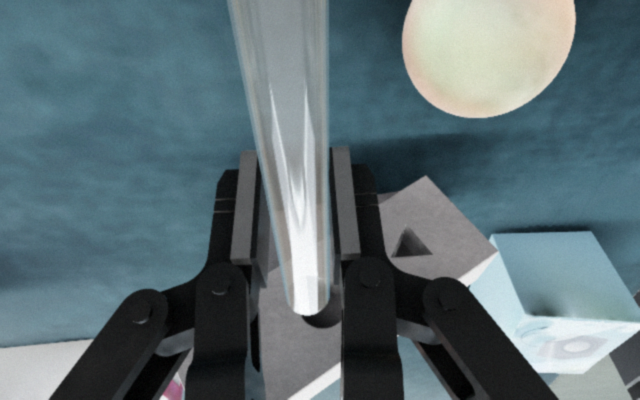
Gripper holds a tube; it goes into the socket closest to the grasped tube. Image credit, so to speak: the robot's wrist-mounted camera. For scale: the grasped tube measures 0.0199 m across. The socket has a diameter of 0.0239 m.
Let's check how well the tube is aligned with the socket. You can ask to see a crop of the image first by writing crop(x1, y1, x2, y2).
crop(250, 200, 420, 370)
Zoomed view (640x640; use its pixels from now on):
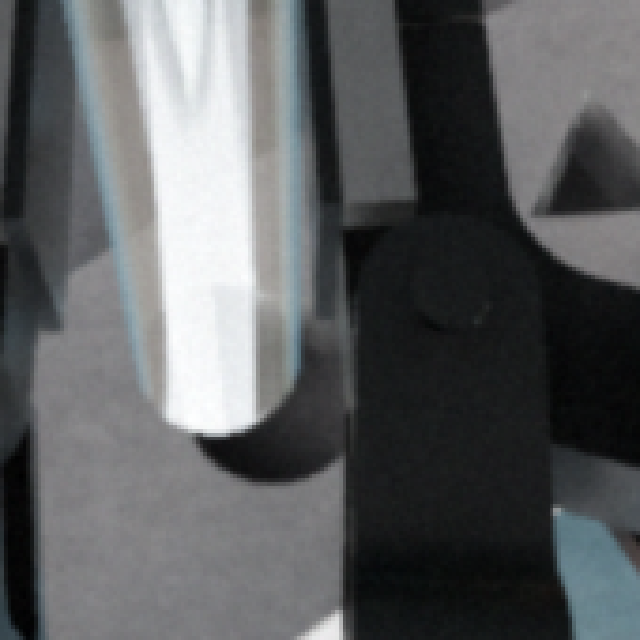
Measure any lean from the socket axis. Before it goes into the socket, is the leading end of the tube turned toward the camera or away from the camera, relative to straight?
toward
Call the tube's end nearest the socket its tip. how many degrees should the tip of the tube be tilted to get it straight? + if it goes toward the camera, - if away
-7°
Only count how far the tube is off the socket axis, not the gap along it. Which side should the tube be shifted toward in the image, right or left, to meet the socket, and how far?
Right, 5.8 mm
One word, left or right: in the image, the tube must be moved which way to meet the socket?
right
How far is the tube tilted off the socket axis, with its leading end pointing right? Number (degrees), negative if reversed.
-4
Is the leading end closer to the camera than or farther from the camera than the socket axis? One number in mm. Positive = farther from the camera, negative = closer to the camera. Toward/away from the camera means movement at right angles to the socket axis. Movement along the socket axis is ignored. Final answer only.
+3.0
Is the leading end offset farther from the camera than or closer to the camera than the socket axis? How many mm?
3.0 mm farther
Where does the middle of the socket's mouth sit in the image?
x=274, y=385
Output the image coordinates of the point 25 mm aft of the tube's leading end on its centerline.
x=208, y=255
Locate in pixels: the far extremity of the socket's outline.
x=251, y=296
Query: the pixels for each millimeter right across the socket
8.1
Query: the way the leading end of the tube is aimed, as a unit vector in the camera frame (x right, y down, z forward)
[0.02, 0.61, 0.79]
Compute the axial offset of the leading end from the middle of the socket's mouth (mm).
7.8
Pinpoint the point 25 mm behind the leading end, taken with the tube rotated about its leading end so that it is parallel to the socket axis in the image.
x=197, y=286
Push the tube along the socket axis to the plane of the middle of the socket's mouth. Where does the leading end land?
x=223, y=374
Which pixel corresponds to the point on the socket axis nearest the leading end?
x=270, y=366
